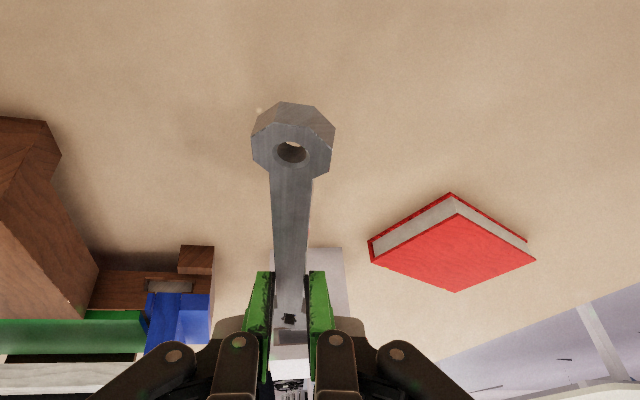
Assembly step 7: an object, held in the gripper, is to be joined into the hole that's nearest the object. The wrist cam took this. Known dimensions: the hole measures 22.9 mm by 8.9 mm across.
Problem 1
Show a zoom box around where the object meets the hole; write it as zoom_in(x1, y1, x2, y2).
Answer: zoom_in(230, 260, 350, 380)
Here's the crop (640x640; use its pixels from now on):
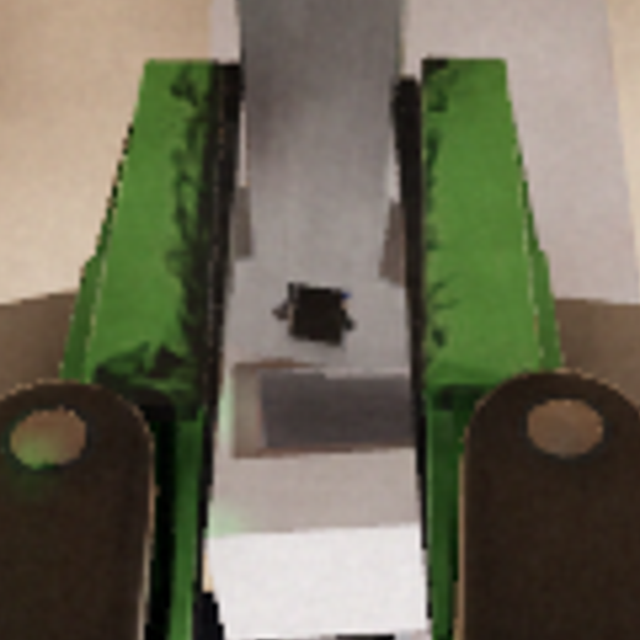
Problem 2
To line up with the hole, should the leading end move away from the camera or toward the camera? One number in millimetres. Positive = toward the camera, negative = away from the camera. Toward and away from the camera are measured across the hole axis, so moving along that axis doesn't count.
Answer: +2
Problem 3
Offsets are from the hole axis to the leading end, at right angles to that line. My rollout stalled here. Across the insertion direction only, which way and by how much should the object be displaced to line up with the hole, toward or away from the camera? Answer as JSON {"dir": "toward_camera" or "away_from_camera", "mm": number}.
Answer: {"dir": "toward_camera", "mm": 2}
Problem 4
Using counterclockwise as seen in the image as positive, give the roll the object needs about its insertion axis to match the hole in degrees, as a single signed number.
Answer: 12
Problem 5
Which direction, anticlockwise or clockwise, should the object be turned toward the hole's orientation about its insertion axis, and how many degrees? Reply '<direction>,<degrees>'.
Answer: anticlockwise,12
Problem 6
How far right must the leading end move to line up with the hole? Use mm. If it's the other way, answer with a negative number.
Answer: +4
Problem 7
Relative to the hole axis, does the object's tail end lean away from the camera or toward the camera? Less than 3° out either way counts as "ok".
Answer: ok
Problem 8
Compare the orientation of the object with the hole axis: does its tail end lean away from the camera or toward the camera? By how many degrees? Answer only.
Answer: Toward, 1°
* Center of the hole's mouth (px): [354, 403]
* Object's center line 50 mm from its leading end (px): [324, 144]
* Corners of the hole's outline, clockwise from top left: [255, 370], [449, 359], [454, 437], [255, 448]
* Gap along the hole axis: 22 mm
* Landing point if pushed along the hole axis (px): [321, 389]
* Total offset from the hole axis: 4 mm
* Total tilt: 1°
